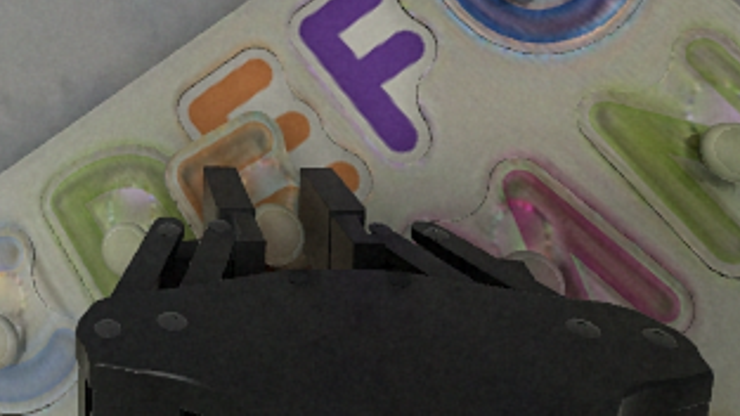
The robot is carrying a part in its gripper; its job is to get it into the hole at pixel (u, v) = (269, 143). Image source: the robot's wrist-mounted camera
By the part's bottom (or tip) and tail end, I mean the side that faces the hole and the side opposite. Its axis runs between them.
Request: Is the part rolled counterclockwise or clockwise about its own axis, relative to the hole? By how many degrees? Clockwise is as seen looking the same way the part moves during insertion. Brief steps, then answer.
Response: Across its bottom, its midline runs from (206, 133) to (326, 317)
Matched to the hole, that would run from (202, 136) to (331, 313)
So it's rolled about 4° clockwise
Answer: Clockwise, 4°
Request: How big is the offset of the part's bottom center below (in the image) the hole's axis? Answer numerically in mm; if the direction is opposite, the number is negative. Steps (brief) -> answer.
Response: Bottom at (264, 221), hole at (269, 143)
Gap along the axis ≈ 15.3 mm
Pushed straight in, it lands at (267, 220)
Its miss has a component of 77.6 px down in the image
Scale that way ≈ 4.24 px/mm
Offset = 77.6 / 4.24 = 18.3 mm
Answer: 18.3
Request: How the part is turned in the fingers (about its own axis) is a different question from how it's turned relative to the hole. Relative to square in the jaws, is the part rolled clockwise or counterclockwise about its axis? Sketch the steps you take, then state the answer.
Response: Across its bottom, its midline runs from (206, 133) to (326, 317)
Square in the fingers, that would run from (255, 119) to (273, 334)
So it's rolled about 31° counterclockwise
Answer: Counterclockwise
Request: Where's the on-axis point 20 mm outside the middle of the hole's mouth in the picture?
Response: (266, 137)
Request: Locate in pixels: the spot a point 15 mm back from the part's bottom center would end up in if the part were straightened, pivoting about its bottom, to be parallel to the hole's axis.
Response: (261, 222)
